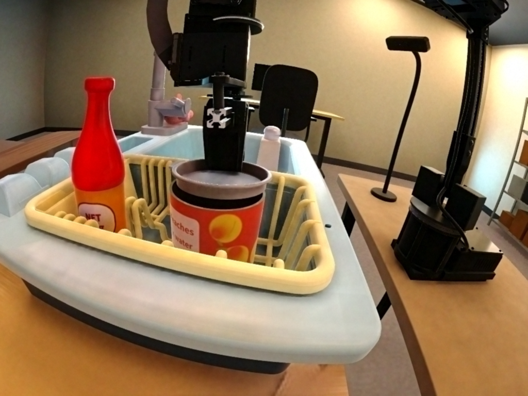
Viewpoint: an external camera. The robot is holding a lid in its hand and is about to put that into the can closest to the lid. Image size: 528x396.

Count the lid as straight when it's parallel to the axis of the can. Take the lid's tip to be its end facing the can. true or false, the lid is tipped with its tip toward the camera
true
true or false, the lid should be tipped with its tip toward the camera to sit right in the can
false
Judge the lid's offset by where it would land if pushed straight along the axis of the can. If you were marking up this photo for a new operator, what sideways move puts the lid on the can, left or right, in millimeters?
Left, 2 mm
